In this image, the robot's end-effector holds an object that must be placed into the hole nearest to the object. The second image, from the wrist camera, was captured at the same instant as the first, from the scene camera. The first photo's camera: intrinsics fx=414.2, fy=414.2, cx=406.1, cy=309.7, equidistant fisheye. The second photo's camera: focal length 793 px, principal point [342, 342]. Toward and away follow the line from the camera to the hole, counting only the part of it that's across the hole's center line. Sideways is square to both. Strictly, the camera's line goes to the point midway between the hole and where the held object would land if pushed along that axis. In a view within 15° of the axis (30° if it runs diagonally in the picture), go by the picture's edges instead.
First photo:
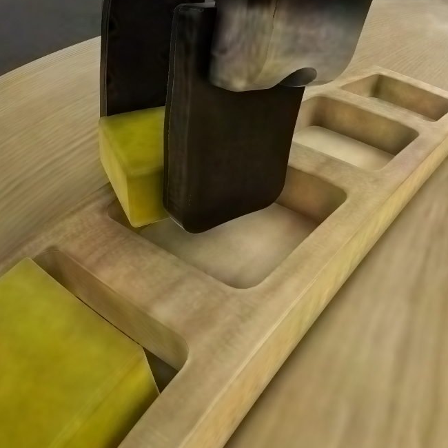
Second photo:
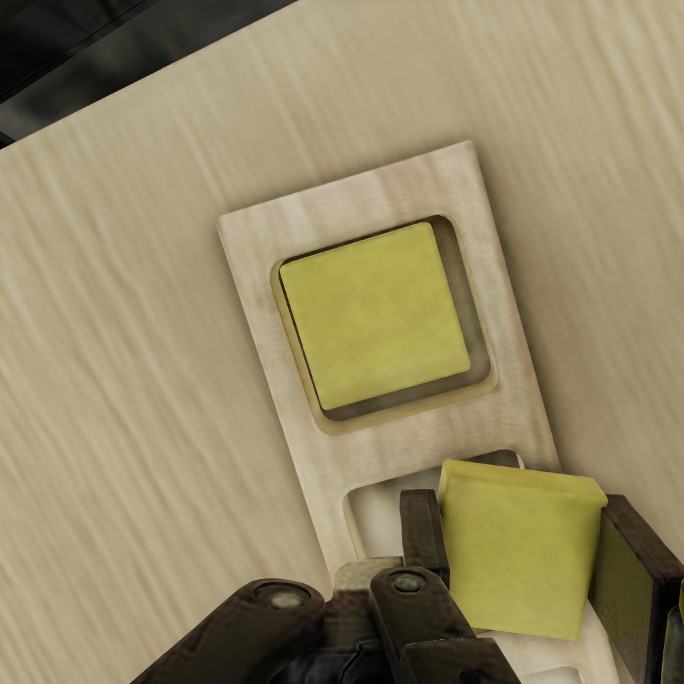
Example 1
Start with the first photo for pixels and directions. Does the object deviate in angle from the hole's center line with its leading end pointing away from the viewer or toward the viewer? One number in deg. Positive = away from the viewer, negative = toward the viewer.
-4

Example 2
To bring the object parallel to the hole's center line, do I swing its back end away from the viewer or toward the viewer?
toward

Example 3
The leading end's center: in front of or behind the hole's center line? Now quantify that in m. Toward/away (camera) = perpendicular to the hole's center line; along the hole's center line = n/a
0.0071 m behind

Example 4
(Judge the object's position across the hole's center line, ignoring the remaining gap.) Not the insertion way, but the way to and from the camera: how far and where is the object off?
7.1 mm too far from the camera

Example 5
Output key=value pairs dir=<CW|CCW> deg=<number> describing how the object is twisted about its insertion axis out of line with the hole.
dir=CW deg=24

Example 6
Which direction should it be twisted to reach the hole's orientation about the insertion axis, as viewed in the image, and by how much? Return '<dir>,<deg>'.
counterclockwise,24

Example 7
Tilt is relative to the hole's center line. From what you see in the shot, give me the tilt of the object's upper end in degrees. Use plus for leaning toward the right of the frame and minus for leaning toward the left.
2°
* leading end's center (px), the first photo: [183, 174]
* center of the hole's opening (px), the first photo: [228, 197]
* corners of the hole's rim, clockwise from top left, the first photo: [97, 210], [220, 138], [354, 193], [247, 295]
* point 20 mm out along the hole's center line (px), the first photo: [233, 105]
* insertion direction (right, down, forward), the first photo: [-0.28, 0.66, 0.70]
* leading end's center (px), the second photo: [505, 536]
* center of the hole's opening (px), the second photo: [452, 553]
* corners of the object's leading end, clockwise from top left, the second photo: [443, 456], [594, 476], [565, 613], [419, 594]
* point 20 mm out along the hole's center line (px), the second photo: [460, 596]
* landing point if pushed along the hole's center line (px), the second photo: [504, 533]
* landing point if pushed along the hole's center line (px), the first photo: [184, 182]
